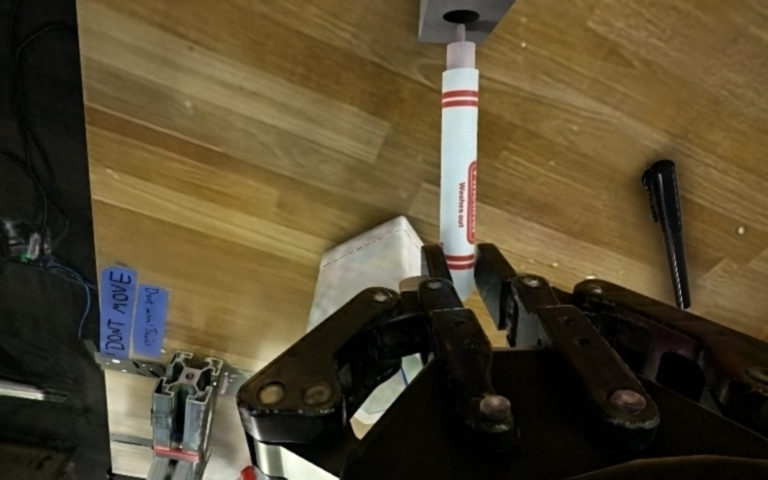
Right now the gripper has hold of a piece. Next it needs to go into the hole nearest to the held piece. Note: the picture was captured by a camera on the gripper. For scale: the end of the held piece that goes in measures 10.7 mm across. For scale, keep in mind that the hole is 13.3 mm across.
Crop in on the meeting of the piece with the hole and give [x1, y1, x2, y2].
[400, 0, 550, 150]
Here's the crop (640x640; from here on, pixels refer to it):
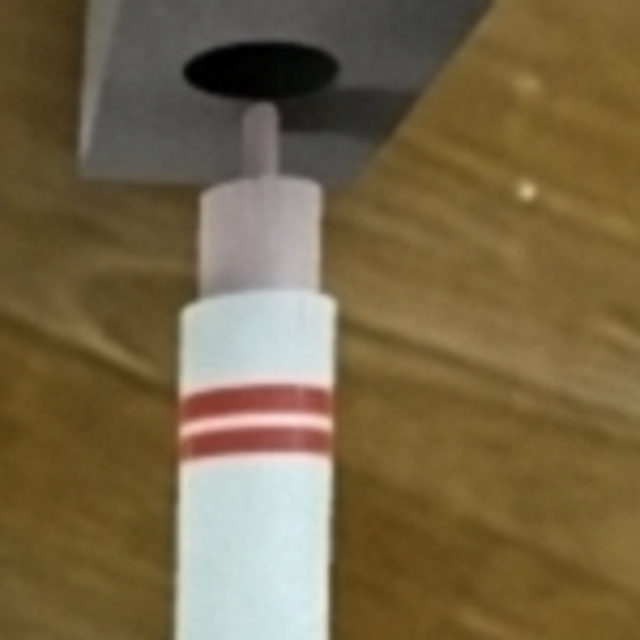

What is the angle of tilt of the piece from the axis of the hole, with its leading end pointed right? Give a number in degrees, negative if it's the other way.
-3.6

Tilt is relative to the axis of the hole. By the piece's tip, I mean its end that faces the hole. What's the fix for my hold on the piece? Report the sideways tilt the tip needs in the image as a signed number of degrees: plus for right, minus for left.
3.6°

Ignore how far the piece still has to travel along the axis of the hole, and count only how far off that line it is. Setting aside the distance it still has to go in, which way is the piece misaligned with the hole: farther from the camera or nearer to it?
Farther

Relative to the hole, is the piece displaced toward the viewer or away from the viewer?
Away from the viewer

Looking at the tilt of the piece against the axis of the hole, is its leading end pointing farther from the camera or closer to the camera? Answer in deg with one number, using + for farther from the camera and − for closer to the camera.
-0.7

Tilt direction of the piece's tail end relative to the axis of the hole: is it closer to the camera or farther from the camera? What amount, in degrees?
Farther, 0.7°
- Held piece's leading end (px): (261, 102)
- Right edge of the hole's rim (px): (340, 70)
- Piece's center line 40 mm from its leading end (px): (252, 559)

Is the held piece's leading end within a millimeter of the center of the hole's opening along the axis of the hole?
Yes
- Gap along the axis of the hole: 0.0 mm
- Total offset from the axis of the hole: 7.3 mm
